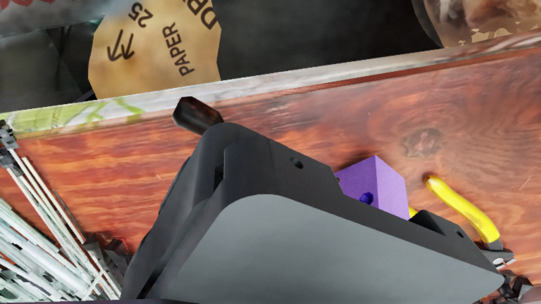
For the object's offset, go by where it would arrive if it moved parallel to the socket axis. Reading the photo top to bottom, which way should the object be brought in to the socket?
Toward the top
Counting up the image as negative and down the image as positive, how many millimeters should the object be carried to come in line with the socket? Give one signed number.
-2.3 mm
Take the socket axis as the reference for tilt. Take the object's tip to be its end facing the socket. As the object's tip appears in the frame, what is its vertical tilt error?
Tip tilted up
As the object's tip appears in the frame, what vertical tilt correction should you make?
Tip tilted down
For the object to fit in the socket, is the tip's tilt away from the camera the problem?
No
